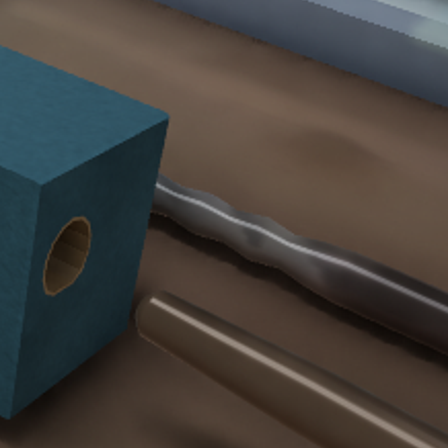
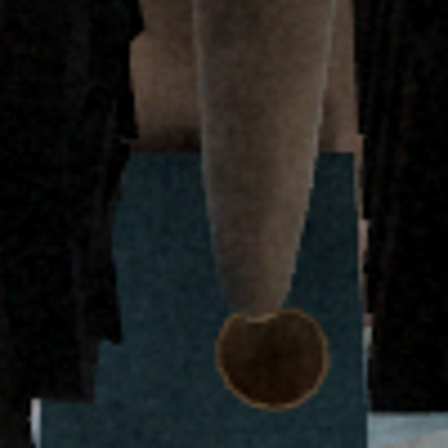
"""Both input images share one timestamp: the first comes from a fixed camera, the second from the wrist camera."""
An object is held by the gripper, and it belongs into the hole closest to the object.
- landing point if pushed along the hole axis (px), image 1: [72, 274]
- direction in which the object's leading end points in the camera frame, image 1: [-0.83, -0.50, 0.26]
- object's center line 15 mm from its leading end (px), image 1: [255, 371]

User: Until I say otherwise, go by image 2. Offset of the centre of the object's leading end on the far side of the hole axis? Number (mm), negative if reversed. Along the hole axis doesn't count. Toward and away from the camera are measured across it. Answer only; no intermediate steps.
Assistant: +2.9
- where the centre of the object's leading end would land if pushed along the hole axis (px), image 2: [251, 322]
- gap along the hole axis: 9.4 mm

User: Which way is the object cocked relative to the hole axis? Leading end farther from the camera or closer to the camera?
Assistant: closer

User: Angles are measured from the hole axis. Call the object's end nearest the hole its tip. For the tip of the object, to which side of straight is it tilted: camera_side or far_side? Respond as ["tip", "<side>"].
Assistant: ["tip", "camera_side"]
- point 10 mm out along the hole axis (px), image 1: [143, 291]
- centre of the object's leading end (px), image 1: [141, 307]
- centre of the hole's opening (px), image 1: [68, 256]
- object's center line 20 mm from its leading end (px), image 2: [257, 181]
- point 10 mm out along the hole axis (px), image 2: [275, 323]
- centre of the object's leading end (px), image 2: [254, 289]
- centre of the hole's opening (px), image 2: [271, 355]
